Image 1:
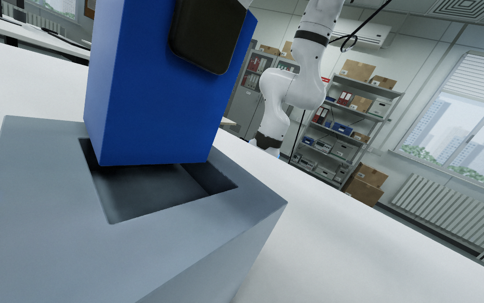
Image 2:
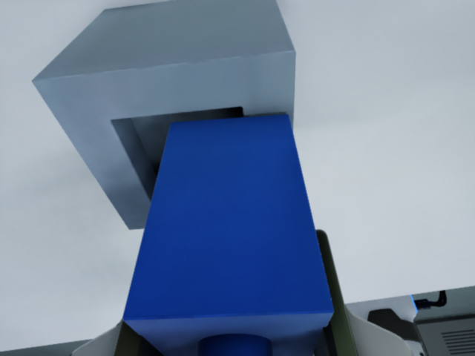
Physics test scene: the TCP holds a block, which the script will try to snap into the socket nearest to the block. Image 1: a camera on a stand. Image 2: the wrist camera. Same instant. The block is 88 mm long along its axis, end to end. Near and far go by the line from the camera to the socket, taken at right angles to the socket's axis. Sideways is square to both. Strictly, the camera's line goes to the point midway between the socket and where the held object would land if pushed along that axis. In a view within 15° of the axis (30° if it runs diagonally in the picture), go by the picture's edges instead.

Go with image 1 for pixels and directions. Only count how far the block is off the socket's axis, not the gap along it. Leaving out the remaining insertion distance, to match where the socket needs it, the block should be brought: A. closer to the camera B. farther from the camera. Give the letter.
A
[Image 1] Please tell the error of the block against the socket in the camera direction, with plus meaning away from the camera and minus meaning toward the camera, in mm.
+17.0 mm
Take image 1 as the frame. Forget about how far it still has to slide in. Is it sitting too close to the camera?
No
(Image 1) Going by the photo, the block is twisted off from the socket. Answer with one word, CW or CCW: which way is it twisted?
CW
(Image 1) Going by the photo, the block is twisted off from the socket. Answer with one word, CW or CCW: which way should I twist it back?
CCW
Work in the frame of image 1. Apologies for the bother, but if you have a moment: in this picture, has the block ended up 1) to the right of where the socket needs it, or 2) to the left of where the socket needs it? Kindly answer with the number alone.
2
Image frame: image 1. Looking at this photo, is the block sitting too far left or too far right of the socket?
It's sitting too far left.
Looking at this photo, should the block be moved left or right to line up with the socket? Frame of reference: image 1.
It should be moved right.
